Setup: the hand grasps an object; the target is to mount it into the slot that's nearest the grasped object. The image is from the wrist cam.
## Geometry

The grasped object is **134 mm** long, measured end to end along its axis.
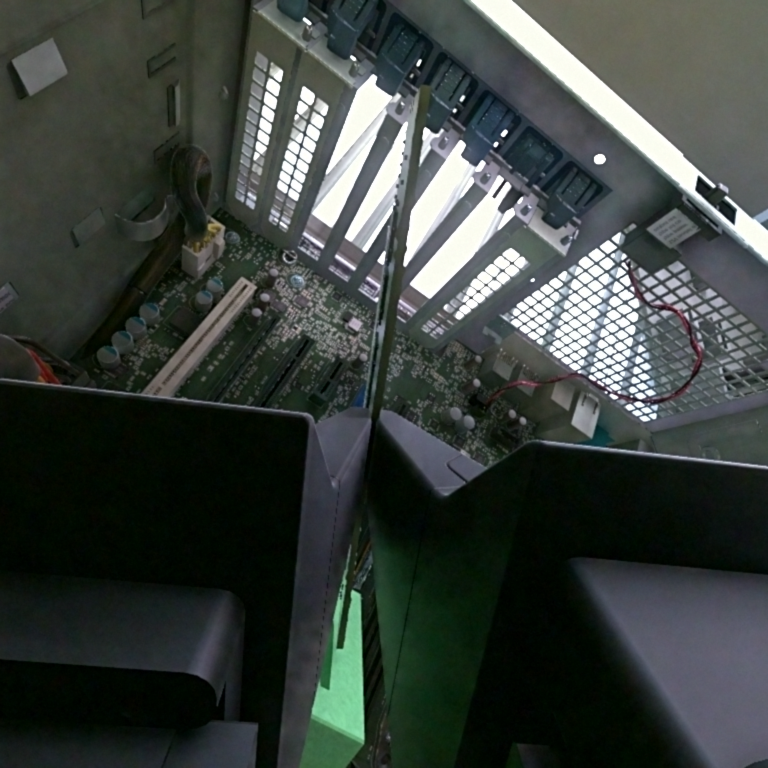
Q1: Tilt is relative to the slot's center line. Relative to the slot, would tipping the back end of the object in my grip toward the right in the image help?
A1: Yes

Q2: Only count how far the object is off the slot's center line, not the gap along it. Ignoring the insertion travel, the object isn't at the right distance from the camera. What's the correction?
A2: Bring it closer to the camera.

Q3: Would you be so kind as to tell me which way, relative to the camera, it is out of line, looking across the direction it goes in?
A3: Away from the camera

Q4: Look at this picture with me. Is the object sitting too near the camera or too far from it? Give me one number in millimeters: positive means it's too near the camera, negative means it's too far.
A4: -9.4 mm

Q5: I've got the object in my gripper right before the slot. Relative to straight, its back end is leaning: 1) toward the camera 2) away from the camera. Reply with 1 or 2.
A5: 1

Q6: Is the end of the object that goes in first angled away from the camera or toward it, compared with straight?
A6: away

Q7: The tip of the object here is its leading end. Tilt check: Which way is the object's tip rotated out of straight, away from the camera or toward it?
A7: The tip is rotated 26° away from the camera.
